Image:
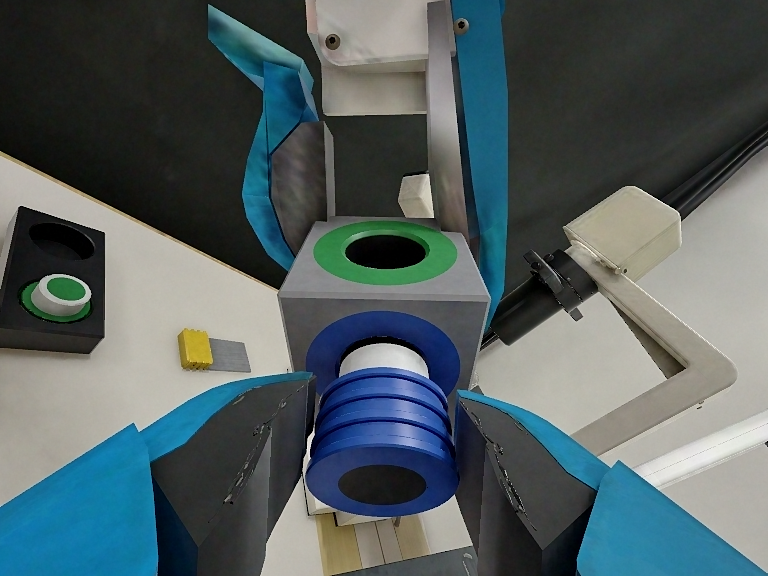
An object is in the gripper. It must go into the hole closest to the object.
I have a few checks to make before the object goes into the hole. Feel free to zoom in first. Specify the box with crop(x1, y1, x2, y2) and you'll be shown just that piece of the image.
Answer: crop(260, 290, 540, 570)
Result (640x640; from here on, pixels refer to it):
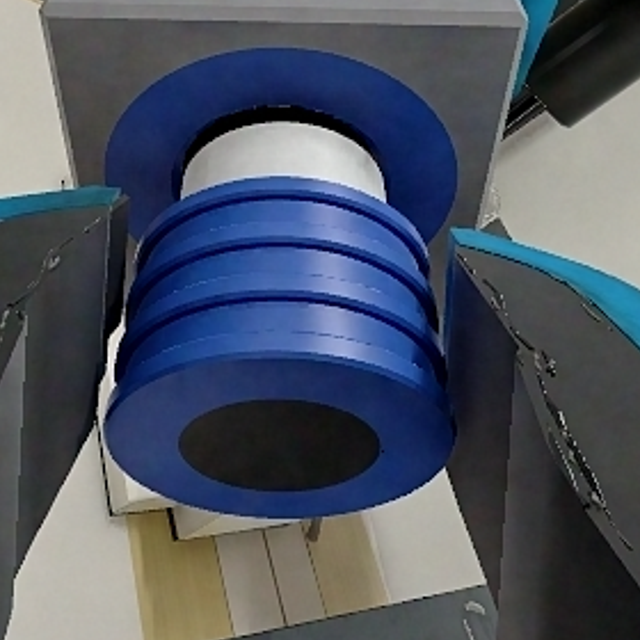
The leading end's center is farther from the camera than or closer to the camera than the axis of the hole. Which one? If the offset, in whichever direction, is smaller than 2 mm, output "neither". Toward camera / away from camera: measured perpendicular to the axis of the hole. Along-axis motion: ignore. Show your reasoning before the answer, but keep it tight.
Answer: Leading end at [283, 188], hole at [280, 187]
Gap along the axis ≈ 2.7 mm
Pushed straight in, it lands at [283, 176]
Its miss has a component of 11.1 px closer to the camera
Scale that way ≈ 4.28 px/mm
Offset = 11.1 / 4.28 = 2.6 mm
So: closer
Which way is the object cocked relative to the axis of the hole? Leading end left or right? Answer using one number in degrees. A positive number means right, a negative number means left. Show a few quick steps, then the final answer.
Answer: Leading end at [283, 188]
30 mm back along its center line: [280, 374]
If it were straight, that would be at [279, 367]
The difference has a component of 1.3 px right
At about 7.82 px/mm, that's 1.3 / 7.82 = 0.2 mm
Its rear end leans asin(0.2 / 30) = 0° that way
So: 0
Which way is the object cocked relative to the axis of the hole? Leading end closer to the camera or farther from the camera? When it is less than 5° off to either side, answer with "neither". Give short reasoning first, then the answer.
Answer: If it were straight, the object would be seen about 47° from end-on
It's seen about 50° from end-on
Its rear end leans 50 - 47 = 3° farther from the camera, so its leading end points closer to the camera
So: neither
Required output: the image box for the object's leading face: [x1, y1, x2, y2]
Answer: [183, 117, 382, 249]
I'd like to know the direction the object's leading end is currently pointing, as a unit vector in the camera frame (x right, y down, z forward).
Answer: [0.01, -0.59, 0.81]
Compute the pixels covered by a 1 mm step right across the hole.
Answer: 6.1
